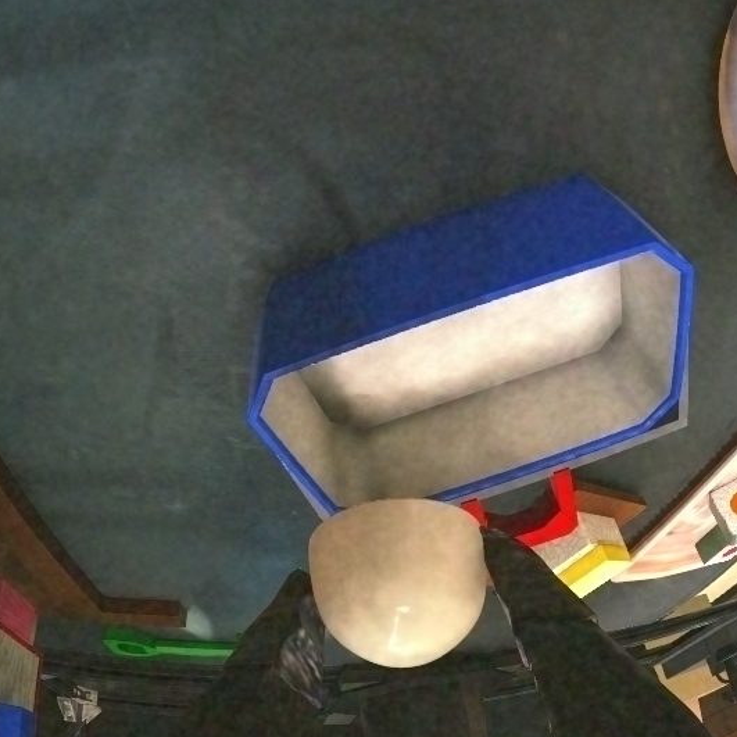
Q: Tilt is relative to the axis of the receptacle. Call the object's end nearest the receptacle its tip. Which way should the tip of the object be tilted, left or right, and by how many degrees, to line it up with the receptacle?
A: Left, 3 degrees

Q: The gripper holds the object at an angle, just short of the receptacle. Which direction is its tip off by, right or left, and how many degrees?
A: Right, 3 degrees

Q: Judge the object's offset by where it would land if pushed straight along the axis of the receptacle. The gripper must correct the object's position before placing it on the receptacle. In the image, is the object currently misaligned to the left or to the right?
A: To the left

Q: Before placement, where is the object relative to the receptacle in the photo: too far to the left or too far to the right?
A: It's too far to the left.

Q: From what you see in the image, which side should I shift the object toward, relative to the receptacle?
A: The right
